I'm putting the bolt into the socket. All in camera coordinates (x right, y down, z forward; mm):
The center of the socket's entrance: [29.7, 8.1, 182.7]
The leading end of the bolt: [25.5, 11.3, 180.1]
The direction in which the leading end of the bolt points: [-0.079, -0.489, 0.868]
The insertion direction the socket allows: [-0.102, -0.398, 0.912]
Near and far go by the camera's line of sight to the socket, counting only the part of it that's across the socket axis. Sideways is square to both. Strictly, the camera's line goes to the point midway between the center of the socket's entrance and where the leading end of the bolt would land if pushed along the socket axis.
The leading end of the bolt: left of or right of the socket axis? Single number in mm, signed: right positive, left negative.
-4.9
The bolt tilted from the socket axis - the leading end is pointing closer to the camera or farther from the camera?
closer
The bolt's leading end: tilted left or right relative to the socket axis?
right
